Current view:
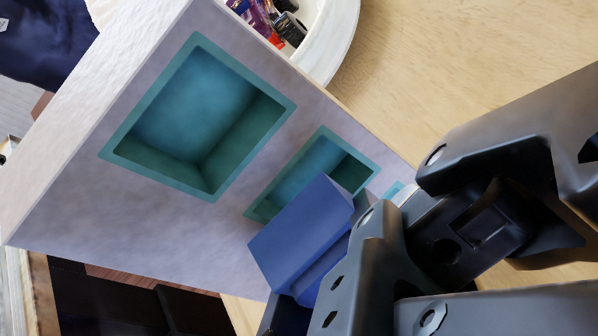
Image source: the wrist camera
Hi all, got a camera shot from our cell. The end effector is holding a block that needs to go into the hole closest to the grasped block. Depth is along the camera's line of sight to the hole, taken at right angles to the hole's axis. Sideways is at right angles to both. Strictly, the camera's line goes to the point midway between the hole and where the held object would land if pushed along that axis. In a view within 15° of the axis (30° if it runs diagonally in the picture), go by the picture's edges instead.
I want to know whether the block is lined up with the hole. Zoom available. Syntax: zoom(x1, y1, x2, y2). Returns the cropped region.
zoom(140, 50, 400, 310)
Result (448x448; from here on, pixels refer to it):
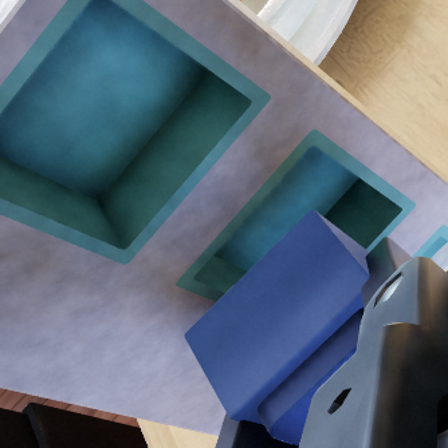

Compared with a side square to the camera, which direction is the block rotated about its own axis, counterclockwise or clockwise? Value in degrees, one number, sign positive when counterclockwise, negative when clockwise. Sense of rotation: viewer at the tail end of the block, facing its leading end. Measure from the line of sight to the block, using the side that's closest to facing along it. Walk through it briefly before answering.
Across its leading end, its midline runs from (234, 358) to (355, 240)
Square to the camera, that would run from (223, 351) to (363, 250)
So it's rolled about 14° counterclockwise
So: +14

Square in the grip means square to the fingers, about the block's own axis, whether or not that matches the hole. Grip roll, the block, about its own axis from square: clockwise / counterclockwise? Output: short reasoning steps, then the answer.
Across its leading end, its midline runs from (234, 358) to (355, 240)
Square in the fingers, that would run from (237, 359) to (352, 238)
So it's rolled about 4° clockwise
So: Clockwise

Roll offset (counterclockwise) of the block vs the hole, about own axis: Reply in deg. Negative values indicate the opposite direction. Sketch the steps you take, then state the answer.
Across its leading end, its midline runs from (234, 358) to (355, 240)
Matched to the hole, that would run from (238, 359) to (352, 238)
So it's rolled about 4° clockwise
So: -4

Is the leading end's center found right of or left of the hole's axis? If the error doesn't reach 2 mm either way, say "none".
Left

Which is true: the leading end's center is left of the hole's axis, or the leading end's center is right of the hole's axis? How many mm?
Left, 8.1 mm
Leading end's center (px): (294, 300)
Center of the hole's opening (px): (303, 242)
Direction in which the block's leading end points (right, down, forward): [-0.46, -0.59, 0.66]
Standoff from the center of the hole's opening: 10.2 mm
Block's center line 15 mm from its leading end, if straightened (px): (336, 358)
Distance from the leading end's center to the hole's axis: 8.1 mm
